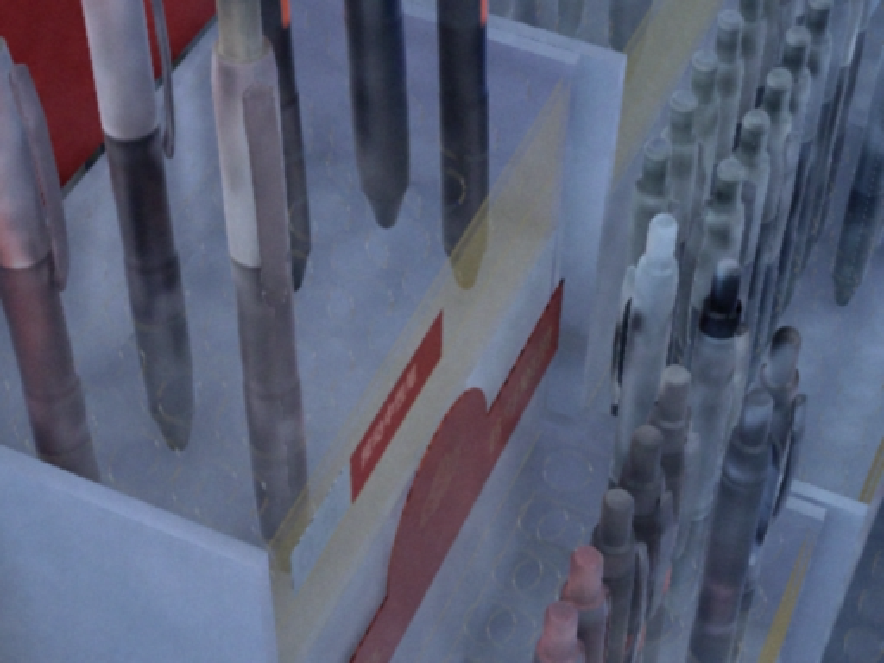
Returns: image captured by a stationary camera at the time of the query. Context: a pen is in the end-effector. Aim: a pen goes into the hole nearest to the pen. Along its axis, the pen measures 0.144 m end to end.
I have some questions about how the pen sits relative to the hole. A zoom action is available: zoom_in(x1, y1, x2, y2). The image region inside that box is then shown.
zoom_in(240, 80, 480, 320)
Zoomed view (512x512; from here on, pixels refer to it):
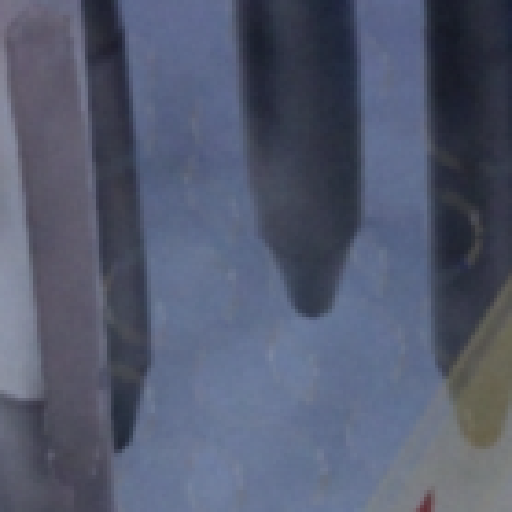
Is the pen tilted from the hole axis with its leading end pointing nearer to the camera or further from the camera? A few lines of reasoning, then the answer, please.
Leading end at (313,309)
30 mm back along its center line: (299,89)
If it were straight, that would be at (317,67)
The difference has a component of 20.5 px nearer to the camera
At about 7.84 px/mm, that's 20.5 / 7.84 = 2.6 mm
Its upper end leans asin(2.6 / 30) = 5° that way, so its leading end points further from the camera
So: further
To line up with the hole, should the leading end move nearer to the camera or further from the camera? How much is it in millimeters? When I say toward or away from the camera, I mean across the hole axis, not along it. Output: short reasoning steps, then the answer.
Leading end at (313,309), hole at (338,345)
Gap along the axis ≈ 4.0 mm
Pushed straight in, it lands at (312,339)
Its miss has a component of 5.5 px further from the camera
Scale that way ≈ 7.75 px/mm
Offset = 5.5 / 7.75 = 0.7 mm
So: nearer, 0.7 mm
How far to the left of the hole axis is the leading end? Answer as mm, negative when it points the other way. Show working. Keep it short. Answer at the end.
Leading end at (313,309), hole at (338,345)
Gap along the axis ≈ 4.0 mm
Pushed straight in, it lands at (312,339)
Its miss has a component of 25.3 px to the left
Scale that way ≈ 10.71 px/mm
Offset = 25.3 / 10.71 = 2.4 mm
So: 2.4
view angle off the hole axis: 44°
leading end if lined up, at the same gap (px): (338,315)
